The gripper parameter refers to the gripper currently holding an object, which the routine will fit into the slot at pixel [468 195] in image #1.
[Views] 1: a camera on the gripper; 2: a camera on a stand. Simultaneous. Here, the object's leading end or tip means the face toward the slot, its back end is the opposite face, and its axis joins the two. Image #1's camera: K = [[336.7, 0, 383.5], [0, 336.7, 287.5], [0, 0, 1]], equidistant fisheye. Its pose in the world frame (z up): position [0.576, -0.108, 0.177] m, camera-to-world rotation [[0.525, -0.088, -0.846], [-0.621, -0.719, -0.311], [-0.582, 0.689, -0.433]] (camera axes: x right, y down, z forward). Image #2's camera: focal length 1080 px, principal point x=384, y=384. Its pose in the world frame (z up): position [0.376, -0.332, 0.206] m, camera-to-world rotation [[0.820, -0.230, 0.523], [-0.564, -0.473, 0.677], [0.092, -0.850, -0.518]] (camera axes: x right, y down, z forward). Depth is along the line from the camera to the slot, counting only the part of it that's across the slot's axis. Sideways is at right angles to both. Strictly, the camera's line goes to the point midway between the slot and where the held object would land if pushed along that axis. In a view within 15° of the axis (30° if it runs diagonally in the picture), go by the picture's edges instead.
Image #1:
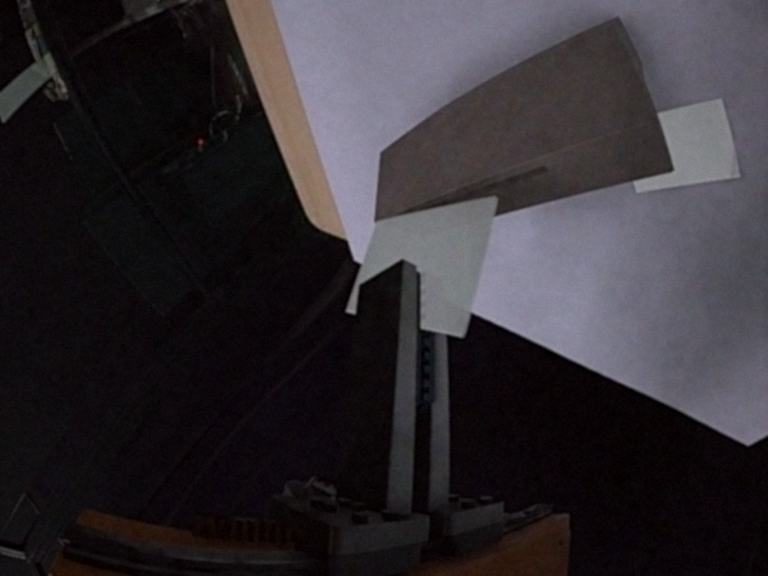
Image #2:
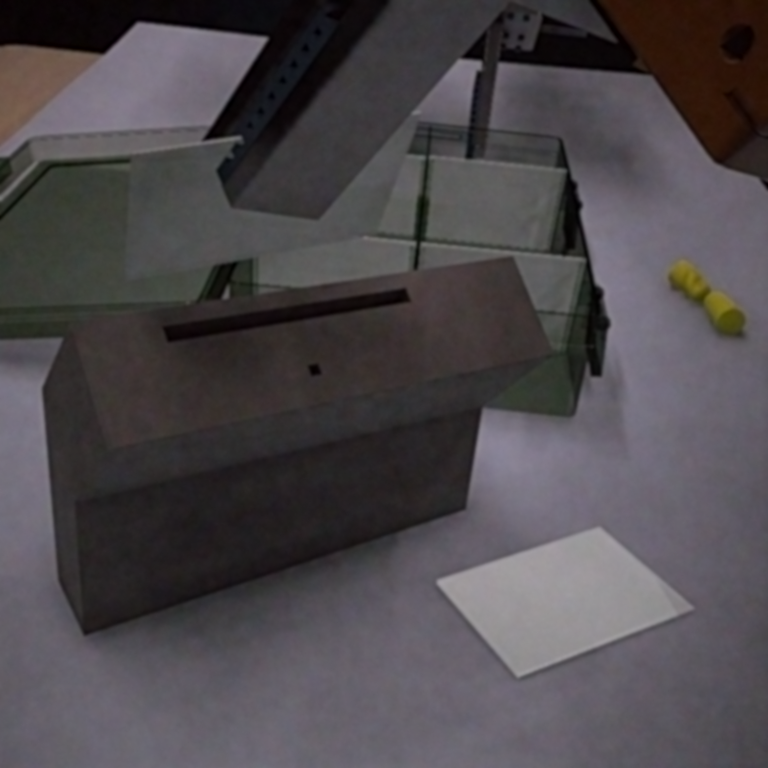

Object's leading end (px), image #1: x=426, y=210
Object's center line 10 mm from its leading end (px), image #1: x=418, y=236
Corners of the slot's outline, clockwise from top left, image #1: x=407, y=215, x=543, y=165, x=550, y=171, x=414, y=217
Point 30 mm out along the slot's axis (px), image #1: x=467, y=276
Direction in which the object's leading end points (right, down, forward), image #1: [0.29, -0.94, 0.16]
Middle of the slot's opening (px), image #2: x=294, y=313
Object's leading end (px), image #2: x=256, y=255
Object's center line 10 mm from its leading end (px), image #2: x=263, y=227
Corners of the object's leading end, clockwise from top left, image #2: x=124, y=277, x=374, y=232, x=376, y=235, x=126, y=281
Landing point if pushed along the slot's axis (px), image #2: x=246, y=270
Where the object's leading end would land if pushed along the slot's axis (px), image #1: x=427, y=190

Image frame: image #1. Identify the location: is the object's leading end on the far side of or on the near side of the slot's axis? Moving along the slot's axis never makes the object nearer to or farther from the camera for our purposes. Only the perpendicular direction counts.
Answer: Near side

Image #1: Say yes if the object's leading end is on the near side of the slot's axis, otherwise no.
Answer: Yes

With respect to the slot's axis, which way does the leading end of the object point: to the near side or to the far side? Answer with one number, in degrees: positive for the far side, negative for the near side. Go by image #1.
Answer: +3

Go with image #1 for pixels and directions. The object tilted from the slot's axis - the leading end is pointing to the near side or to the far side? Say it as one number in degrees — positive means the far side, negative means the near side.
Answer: +3

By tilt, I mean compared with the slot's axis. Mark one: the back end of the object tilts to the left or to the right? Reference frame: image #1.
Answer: left

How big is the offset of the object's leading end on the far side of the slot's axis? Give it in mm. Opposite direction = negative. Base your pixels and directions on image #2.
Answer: +1.3

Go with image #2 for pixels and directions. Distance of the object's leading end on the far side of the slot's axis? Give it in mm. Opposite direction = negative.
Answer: +1.3

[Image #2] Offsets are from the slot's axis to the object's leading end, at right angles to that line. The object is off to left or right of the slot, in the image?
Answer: Left

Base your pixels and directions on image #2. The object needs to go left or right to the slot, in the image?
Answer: Right
